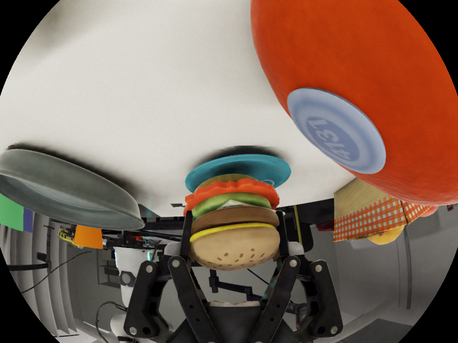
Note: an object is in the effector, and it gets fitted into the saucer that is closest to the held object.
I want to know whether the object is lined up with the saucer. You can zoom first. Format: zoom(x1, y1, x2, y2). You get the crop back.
zoom(120, 130, 330, 340)
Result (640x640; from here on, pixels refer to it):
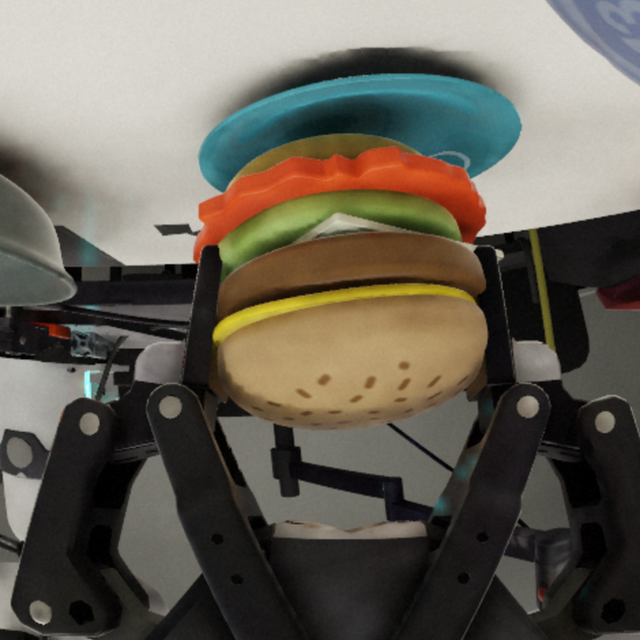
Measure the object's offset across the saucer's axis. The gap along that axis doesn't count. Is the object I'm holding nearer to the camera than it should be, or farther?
It's nearer than it should be.
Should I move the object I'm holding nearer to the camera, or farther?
I should move it farther.
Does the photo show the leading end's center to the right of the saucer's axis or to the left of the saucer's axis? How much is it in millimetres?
Left, 11 mm
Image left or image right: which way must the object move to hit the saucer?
Image right
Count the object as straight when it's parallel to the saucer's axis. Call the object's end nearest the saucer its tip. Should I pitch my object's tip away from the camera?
No.
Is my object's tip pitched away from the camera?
Yes.
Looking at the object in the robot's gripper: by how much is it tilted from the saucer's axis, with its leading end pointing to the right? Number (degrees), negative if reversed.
-2
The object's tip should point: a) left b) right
b
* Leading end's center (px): (330, 194)
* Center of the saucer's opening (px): (365, 162)
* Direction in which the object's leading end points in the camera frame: [-0.11, -0.75, 0.65]
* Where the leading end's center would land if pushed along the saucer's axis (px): (327, 162)
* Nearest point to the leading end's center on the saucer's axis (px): (369, 193)
